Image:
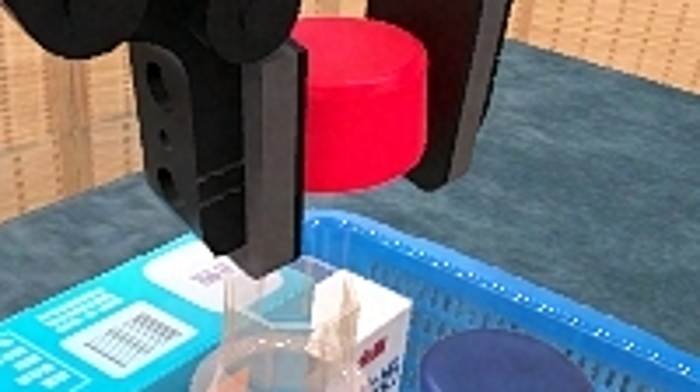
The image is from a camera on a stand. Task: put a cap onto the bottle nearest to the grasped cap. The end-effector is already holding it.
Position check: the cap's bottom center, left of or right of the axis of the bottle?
right
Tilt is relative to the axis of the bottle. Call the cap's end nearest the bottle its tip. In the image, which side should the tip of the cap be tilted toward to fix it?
Left
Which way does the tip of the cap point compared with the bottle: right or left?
Right
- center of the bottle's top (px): (292, 289)
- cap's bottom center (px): (330, 149)
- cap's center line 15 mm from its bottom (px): (326, 57)
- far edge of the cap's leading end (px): (332, 108)
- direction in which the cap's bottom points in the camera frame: [-0.02, 0.83, 0.56]
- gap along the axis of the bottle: 27.2 mm
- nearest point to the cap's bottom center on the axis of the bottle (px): (306, 142)
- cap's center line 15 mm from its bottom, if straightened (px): (340, 55)
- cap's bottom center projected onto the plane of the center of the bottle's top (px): (314, 296)
